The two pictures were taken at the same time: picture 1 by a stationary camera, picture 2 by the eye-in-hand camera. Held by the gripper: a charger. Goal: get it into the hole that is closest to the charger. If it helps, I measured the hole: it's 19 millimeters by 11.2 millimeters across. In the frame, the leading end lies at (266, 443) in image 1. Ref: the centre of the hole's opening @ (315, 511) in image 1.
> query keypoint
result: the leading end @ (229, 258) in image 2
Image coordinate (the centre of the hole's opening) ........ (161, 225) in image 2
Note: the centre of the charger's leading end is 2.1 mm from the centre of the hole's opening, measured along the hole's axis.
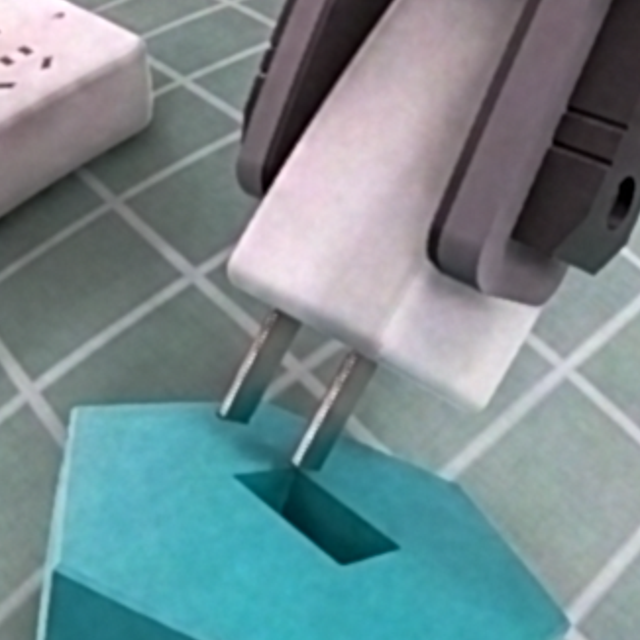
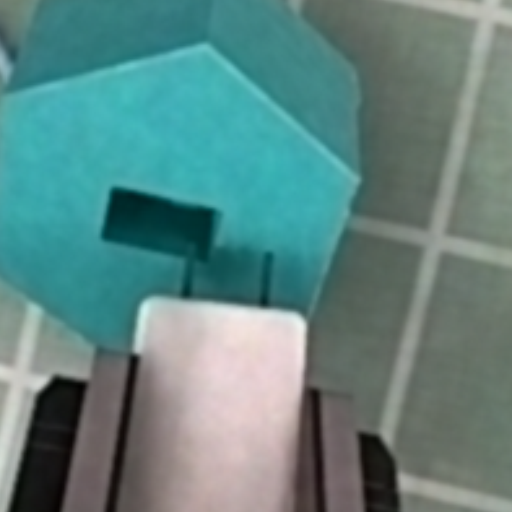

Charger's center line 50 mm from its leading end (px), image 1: (461, 107)
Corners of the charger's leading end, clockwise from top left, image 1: (213, 414), (241, 421), (320, 473), (295, 469)
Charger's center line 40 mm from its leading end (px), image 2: (205, 466)
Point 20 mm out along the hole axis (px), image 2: (149, 299)
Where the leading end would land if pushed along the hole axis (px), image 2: (230, 250)
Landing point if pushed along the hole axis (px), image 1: (261, 458)

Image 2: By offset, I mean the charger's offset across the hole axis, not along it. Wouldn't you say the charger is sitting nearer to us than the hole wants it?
No

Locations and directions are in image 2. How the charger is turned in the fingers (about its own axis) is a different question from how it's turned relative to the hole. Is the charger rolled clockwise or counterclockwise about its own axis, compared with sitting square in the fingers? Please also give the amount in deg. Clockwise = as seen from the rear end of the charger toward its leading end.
Counterclockwise, 7 degrees

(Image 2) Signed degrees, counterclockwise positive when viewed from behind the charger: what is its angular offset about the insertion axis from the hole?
+8

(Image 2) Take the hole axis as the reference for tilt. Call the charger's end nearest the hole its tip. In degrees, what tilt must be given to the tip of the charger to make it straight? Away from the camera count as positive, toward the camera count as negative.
+14°
